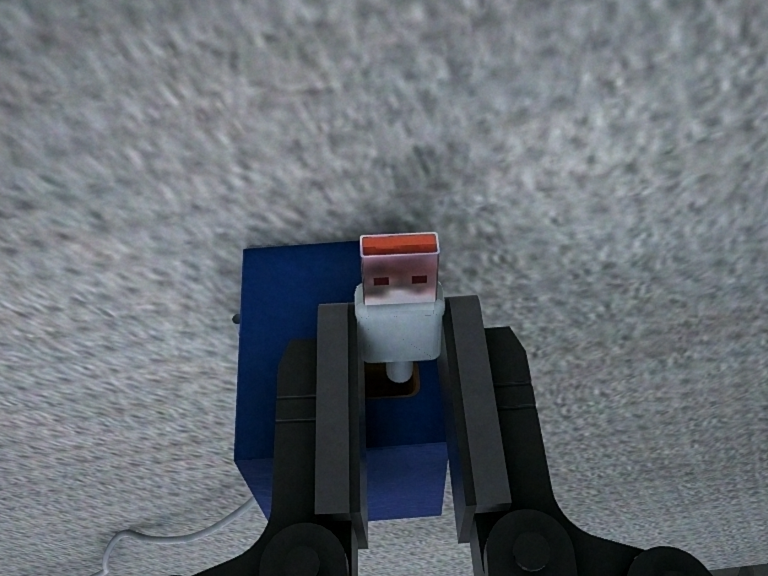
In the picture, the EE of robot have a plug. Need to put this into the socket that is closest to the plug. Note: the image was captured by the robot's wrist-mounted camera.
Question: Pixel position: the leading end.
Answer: (399, 372)

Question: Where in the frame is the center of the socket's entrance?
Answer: (374, 378)

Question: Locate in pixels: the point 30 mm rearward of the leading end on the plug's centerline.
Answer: (399, 272)

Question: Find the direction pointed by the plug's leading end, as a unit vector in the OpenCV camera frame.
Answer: [0.02, 0.62, 0.78]

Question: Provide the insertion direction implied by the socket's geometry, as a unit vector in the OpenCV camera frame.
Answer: [0.03, 0.55, 0.84]

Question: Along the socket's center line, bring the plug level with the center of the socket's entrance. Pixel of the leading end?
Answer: (399, 378)

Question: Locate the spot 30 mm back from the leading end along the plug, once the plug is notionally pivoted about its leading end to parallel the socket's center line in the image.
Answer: (397, 286)

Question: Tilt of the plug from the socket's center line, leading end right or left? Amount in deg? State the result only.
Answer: left, 1 degree

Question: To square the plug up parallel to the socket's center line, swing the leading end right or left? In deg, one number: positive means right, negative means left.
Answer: +1

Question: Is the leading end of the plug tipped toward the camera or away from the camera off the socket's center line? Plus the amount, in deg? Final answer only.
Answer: toward, 5 degrees
